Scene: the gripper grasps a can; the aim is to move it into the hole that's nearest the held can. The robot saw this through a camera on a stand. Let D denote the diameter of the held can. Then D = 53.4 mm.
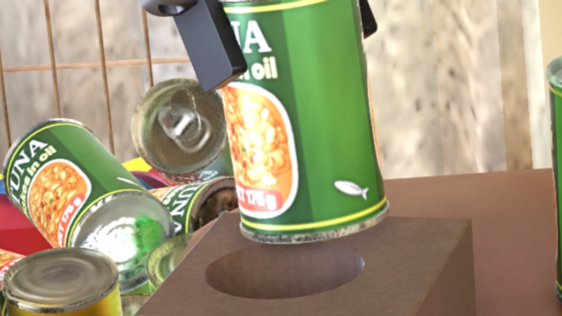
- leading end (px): (315, 221)
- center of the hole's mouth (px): (284, 269)
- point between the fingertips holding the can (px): (294, 69)
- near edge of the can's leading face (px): (317, 241)
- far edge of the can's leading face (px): (313, 201)
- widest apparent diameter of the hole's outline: 160 px
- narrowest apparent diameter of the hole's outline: 57 px
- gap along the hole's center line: 4.0 mm
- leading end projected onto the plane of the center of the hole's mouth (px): (316, 231)
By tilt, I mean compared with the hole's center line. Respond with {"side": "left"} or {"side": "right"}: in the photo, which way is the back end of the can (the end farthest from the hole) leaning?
{"side": "left"}
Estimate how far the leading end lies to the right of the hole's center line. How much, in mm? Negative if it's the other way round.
12.2
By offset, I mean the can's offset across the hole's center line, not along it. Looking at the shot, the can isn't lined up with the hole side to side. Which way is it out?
Right
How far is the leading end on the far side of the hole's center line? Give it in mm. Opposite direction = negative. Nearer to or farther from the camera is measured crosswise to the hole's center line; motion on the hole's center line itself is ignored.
34.8
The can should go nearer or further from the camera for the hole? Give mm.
Nearer, 34.8 mm.
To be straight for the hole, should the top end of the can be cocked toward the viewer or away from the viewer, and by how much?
Toward the viewer, 4°
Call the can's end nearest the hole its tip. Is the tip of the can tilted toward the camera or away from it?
toward
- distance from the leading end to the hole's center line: 36.8 mm
